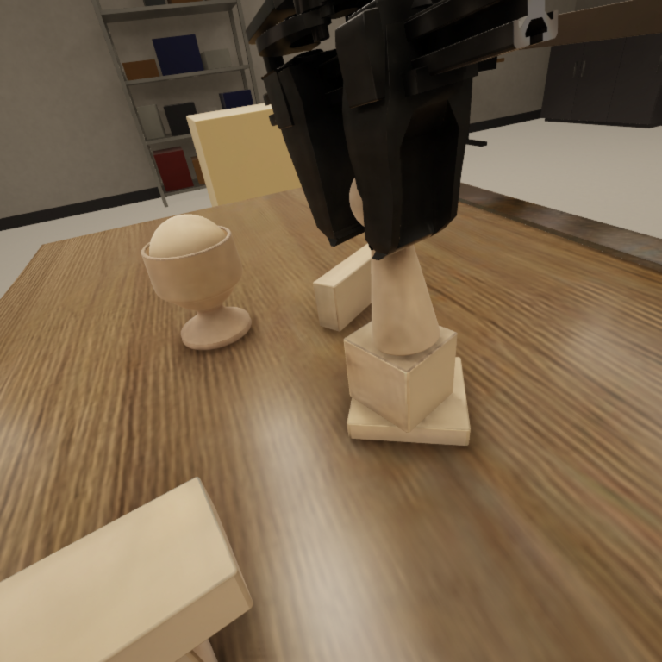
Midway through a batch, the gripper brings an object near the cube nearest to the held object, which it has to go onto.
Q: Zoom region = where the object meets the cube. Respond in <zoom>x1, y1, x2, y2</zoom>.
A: <zoom>280, 200, 510, 430</zoom>
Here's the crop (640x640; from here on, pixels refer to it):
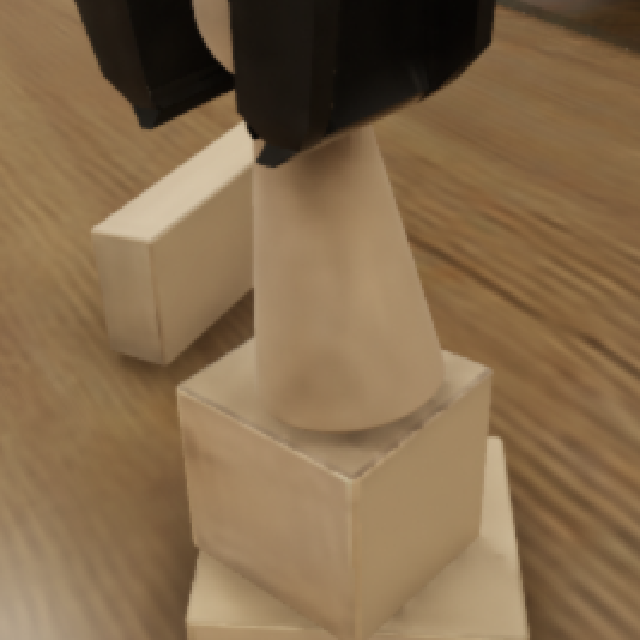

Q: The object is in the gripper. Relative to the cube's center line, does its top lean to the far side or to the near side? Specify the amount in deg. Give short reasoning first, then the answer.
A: If it were straight, the object would be seen about 55° from end-on
It's seen about 56° from end-on
Its top leans 56 - 55 = 1° to the far side, so its leading end points to the near side
=> far side, 1°

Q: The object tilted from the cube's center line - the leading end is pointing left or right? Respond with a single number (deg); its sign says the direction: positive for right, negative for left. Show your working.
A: Leading end at (348, 377)
30 mm back along its center line: (315, 165)
If it were straight, that would be at (344, 163)
The difference has a component of 29.1 px left
At about 8.83 px/mm, that's 29.1 / 8.83 = 3.3 mm
Its top leans asin(3.3 / 30) = 6° that way, so its leading end points right
=> +6

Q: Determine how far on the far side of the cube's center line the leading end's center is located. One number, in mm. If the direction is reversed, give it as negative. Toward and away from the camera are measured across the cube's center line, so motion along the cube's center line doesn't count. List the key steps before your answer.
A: Leading end at (348, 377), cube at (331, 377)
Gap along the axis ≈ 1.7 mm
Pushed straight on, it lands at (348, 388)
Its miss has a component of 11.7 px to the near side
Scale that way ≈ 4.4 px/mm
Offset = 11.7 / 4.4 = 2.7 mm
=> -2.7
